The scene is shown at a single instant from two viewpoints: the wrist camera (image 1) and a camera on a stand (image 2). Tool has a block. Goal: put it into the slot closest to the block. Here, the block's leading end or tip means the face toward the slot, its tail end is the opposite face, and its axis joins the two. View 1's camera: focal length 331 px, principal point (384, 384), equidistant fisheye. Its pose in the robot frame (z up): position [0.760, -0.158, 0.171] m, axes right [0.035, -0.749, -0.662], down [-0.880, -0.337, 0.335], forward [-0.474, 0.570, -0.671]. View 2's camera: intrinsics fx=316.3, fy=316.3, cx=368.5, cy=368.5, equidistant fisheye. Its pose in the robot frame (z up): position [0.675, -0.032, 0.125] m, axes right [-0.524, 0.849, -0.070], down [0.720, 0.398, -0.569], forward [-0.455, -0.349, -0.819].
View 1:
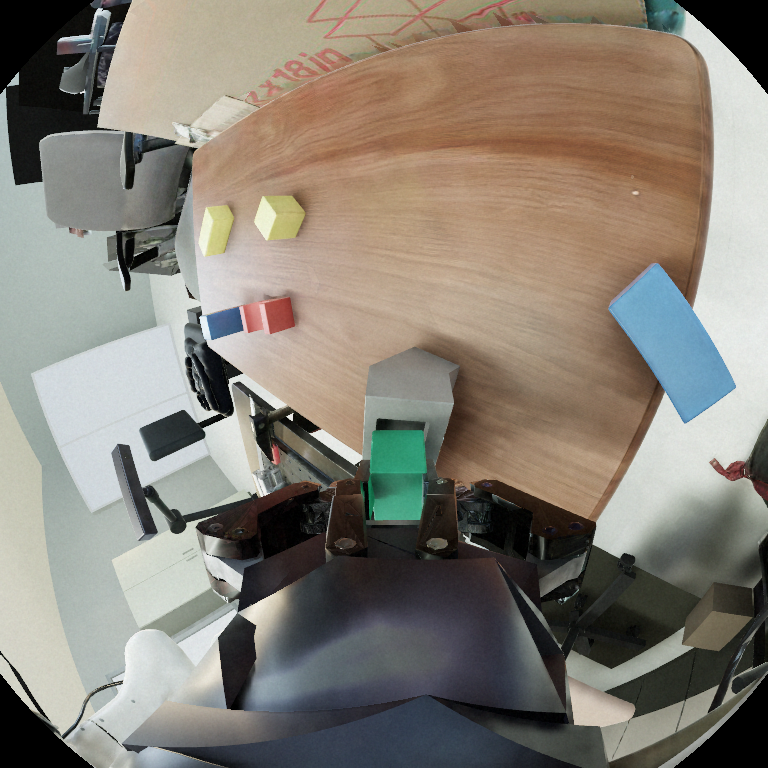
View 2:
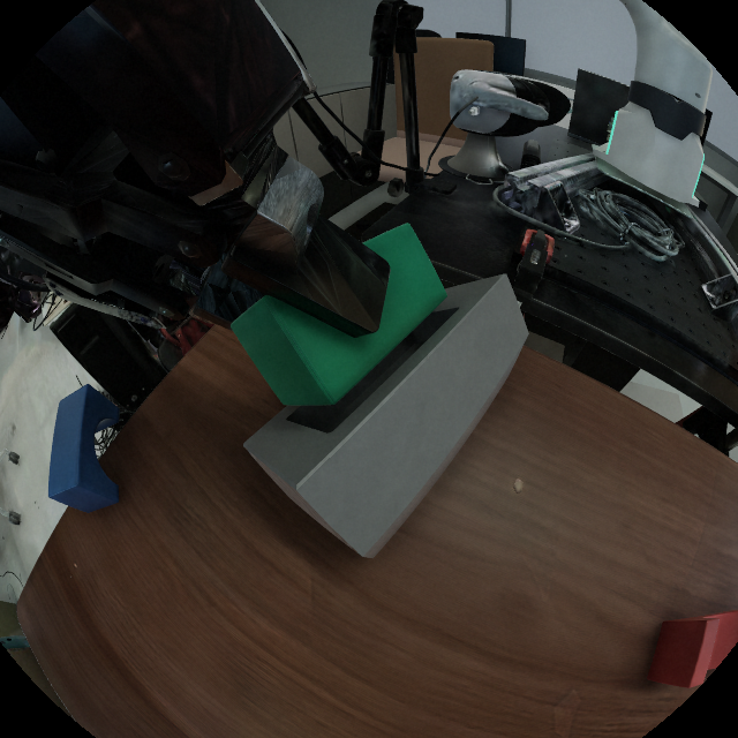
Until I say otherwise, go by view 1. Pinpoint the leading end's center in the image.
(397, 462)

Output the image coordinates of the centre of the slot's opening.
(397, 455)

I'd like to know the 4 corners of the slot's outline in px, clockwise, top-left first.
(376, 418), (430, 422), (414, 484), (370, 481)

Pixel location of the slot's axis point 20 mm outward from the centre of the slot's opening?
(397, 481)

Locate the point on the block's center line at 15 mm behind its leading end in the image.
(397, 482)

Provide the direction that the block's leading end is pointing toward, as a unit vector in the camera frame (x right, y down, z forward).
[0.03, -0.64, 0.77]

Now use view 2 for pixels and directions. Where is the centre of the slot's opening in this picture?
(376, 360)

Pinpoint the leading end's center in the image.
(372, 346)

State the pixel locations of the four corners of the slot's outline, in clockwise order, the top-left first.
(284, 419), (402, 318), (461, 306), (329, 434)

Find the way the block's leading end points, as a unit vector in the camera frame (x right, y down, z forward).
[0.48, 0.82, 0.31]

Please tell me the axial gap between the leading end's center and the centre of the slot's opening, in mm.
4.2

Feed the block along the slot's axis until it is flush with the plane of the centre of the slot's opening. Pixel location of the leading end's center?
(378, 357)

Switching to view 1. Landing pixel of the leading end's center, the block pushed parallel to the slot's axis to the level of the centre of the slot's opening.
(397, 457)

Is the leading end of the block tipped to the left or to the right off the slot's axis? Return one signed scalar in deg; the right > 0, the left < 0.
-0.7

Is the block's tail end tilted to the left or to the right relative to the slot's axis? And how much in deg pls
0.7° right

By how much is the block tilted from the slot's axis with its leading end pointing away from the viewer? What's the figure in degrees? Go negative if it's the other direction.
-1.2

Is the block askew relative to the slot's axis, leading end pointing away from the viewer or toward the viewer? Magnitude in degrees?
1.2° toward

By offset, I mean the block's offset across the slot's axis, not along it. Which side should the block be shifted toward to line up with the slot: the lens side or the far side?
the lens side

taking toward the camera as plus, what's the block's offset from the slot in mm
-1.8 mm

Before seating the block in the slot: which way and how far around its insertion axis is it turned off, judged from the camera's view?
counterclockwise 6.1°

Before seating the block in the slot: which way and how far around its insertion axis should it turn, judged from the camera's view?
clockwise 6.1°
